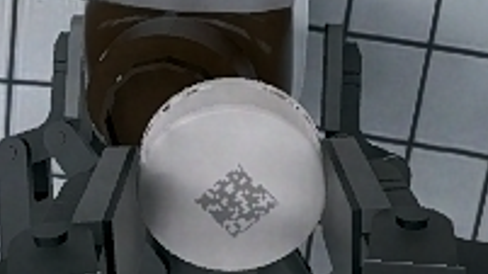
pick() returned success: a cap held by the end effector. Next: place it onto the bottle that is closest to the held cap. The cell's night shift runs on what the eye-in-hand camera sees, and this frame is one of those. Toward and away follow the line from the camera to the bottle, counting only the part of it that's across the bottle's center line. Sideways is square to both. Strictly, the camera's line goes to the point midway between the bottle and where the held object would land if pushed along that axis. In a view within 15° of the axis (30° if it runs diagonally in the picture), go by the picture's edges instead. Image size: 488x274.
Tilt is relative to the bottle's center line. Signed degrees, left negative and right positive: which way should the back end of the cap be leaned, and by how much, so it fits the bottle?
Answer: -9°
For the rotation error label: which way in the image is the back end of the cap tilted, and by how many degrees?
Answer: Right, 9°
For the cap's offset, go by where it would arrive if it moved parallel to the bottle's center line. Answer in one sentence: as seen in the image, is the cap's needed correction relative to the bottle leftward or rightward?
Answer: Its needed correction is leftward.
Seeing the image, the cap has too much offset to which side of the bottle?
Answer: The right
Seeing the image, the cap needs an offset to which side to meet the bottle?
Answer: The left
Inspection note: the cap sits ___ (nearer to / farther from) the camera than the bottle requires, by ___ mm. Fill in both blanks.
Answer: Nearer to, 10 mm
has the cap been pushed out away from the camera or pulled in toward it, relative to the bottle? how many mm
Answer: pulled in toward the camera, 10 mm
